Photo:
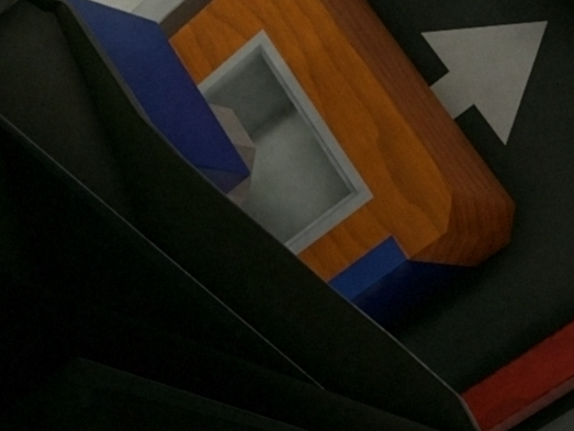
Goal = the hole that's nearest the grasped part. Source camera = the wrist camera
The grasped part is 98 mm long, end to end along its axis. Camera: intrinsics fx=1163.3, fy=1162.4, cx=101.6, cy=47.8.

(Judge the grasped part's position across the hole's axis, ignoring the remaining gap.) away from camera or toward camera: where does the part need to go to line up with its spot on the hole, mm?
away from camera, 2.4 mm
